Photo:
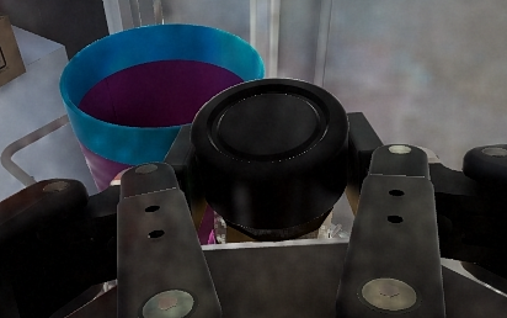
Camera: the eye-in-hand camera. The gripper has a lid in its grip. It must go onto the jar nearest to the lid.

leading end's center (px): [274, 172]
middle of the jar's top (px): [272, 193]
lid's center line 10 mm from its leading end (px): [271, 147]
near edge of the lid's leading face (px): [271, 231]
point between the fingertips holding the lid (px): [272, 148]
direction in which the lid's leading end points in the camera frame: [0.11, 0.77, 0.63]
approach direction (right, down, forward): [-0.02, 0.79, 0.61]
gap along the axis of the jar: 11.0 mm
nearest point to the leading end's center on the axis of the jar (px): [274, 167]
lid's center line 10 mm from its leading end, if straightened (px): [275, 146]
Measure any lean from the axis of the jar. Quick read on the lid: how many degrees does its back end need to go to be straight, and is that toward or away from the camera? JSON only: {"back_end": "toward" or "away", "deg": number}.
{"back_end": "away", "deg": 2}
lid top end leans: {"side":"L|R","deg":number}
{"side":"L","deg":7}
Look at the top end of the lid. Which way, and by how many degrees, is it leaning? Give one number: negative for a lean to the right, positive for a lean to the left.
+7°
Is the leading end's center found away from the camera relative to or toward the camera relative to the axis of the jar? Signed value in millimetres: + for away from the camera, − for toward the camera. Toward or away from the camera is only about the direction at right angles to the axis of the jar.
-2.1
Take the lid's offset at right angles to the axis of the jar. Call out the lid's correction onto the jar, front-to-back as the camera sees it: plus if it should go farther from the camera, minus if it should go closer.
+2.1 mm
